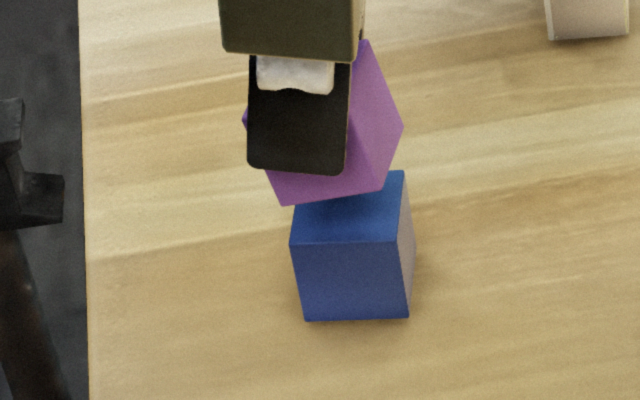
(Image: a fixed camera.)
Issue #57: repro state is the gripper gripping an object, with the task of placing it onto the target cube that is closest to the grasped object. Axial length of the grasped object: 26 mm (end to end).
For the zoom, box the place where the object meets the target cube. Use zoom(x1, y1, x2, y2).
zoom(270, 80, 470, 280)
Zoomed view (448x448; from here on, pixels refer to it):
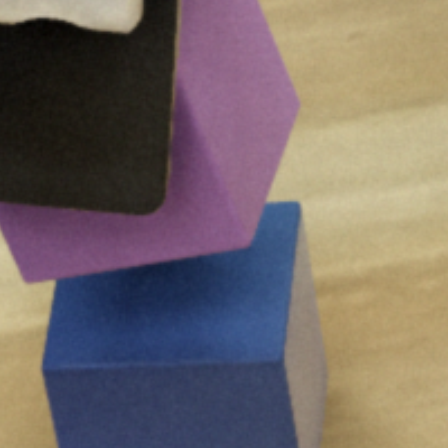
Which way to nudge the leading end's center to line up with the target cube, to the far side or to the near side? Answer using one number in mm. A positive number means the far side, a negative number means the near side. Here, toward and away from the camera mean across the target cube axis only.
0.0
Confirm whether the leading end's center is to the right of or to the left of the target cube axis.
right
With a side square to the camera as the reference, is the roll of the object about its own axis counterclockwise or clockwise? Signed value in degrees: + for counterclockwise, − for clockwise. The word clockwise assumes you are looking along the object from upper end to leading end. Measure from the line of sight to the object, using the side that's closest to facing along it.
-26.3
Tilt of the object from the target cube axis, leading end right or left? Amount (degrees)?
11.4° right
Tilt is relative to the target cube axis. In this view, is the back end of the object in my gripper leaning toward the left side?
Yes
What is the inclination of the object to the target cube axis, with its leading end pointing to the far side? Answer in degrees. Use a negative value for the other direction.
-8.5
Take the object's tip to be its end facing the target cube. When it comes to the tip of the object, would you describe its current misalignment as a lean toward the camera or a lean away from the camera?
Toward
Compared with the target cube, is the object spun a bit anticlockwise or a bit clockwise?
clockwise
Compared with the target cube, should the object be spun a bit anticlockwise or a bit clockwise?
anticlockwise
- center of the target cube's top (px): (172, 281)
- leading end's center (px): (165, 195)
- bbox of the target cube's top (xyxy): [37, 197, 303, 368]
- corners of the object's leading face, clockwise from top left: (83, 144), (303, 105), (251, 249), (23, 287)
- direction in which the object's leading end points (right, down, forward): [0.35, 0.79, 0.51]
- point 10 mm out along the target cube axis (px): (158, 209)
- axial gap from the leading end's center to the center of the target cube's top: 11.6 mm
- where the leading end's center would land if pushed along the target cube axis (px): (180, 279)
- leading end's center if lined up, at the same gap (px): (156, 197)
